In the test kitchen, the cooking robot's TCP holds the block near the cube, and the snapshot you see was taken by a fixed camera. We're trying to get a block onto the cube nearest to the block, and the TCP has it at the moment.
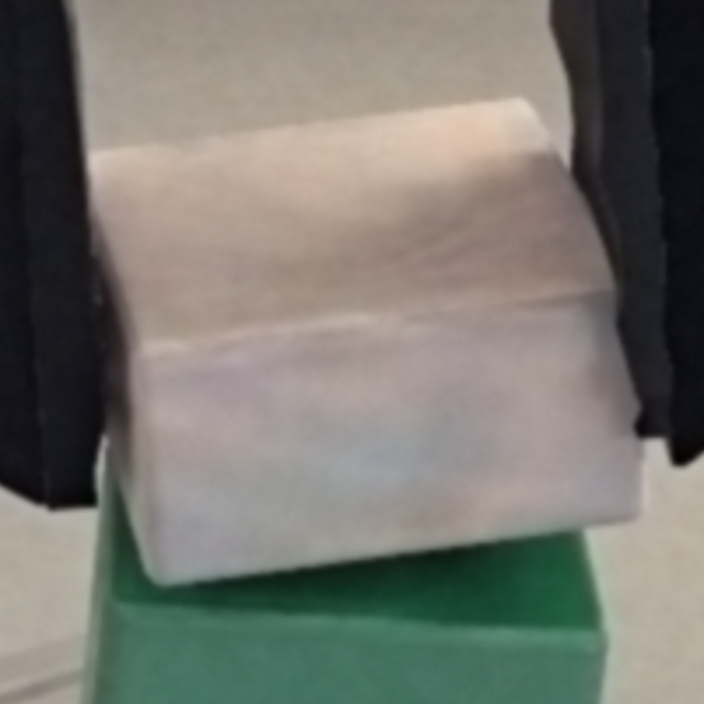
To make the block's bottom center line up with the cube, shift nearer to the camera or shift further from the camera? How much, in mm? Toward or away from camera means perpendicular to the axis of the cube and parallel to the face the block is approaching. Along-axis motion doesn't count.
0 mm
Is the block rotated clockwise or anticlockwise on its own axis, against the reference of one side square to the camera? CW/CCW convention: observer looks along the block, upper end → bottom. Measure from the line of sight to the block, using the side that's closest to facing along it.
Anticlockwise
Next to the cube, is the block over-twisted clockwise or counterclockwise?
counterclockwise
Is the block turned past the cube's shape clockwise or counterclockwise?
counterclockwise
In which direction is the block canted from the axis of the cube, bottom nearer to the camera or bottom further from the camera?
Further
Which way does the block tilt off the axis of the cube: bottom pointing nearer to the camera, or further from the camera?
Further
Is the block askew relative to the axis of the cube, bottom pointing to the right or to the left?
Right
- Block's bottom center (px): (353, 444)
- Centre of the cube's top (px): (348, 520)
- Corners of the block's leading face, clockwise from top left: (80, 367), (536, 306), (652, 528), (149, 597)
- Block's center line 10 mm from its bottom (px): (343, 293)
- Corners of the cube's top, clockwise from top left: (105, 414), (571, 447), (616, 637), (101, 601)
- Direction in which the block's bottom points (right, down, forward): [0.08, 0.92, 0.38]
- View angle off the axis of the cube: 68°
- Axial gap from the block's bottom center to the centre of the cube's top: 5 mm
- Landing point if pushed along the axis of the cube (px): (346, 519)
